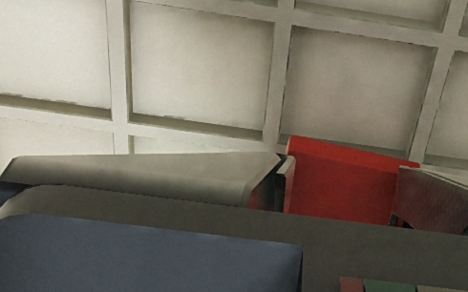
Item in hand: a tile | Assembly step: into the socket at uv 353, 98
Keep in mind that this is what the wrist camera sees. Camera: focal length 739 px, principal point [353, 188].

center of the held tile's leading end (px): [339, 196]
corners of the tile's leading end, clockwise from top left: [290, 132], [421, 162], [381, 251], [263, 228]
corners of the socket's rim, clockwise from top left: [292, 25], [437, 48], [406, 161], [277, 143]
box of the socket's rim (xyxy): [277, 25, 437, 161]
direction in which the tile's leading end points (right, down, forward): [0.01, -0.66, 0.75]
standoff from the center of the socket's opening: 9.7 mm
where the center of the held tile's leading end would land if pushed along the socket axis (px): [340, 165]
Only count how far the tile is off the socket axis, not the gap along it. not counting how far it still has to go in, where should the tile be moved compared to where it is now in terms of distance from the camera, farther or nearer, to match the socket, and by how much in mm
nearer, 16.6 mm
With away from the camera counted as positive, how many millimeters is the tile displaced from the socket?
16.6 mm
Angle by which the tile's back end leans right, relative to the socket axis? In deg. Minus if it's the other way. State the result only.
1
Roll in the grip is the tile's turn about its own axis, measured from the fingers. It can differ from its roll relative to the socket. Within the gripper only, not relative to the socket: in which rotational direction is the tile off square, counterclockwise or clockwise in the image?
Clockwise
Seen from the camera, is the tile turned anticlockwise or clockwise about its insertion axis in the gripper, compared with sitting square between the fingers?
Clockwise
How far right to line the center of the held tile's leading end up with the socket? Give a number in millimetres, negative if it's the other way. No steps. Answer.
2.1
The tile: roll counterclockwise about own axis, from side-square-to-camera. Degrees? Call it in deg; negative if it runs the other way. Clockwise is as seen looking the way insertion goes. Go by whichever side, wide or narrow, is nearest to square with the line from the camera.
-14
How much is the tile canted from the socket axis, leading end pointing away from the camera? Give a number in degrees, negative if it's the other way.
-1
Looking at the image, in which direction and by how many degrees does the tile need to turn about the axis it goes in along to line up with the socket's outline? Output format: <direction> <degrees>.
counterclockwise 6
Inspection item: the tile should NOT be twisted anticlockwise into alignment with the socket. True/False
False
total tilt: 1°
